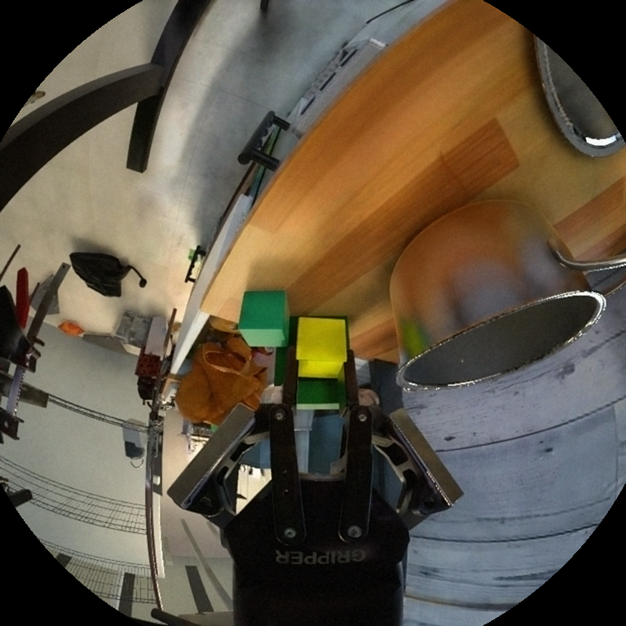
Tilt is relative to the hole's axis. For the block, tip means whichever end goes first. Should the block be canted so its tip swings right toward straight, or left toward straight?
Right
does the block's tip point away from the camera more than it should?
no
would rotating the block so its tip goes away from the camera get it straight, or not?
yes
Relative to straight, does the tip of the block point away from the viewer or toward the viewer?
toward
